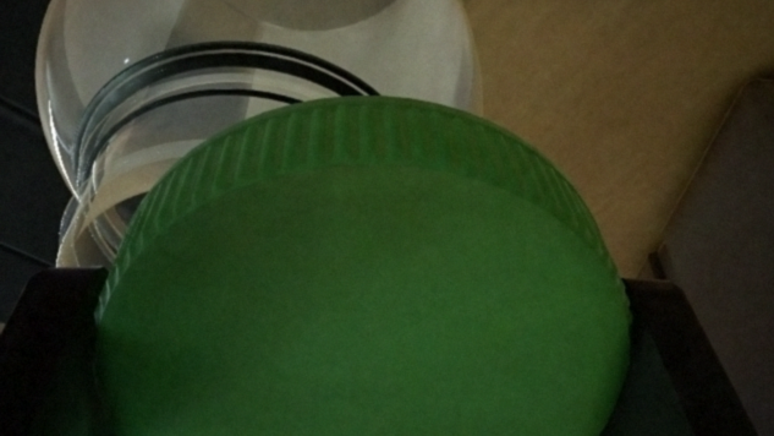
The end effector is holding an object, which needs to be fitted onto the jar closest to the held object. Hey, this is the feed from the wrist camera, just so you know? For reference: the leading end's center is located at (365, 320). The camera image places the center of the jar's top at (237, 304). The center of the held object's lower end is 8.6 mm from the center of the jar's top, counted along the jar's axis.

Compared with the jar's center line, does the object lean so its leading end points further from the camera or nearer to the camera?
further

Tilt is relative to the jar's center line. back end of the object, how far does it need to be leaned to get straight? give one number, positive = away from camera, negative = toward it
+11°

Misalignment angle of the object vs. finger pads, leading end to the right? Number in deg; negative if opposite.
0

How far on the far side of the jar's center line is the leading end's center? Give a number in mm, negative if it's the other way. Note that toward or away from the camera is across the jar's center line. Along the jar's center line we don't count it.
-9.8

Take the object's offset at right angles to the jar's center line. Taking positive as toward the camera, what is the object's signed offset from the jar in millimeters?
+9.8 mm

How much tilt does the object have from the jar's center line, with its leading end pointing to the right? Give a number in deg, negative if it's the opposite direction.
0

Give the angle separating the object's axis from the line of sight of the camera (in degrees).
42°

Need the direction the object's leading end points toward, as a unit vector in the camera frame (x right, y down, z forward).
[-0.05, -0.55, 0.83]

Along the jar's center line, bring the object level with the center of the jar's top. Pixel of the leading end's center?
(365, 267)

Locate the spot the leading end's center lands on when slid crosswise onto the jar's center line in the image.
(228, 357)

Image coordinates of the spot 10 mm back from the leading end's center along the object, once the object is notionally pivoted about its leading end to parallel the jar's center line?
(365, 392)

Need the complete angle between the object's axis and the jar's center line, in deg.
11°
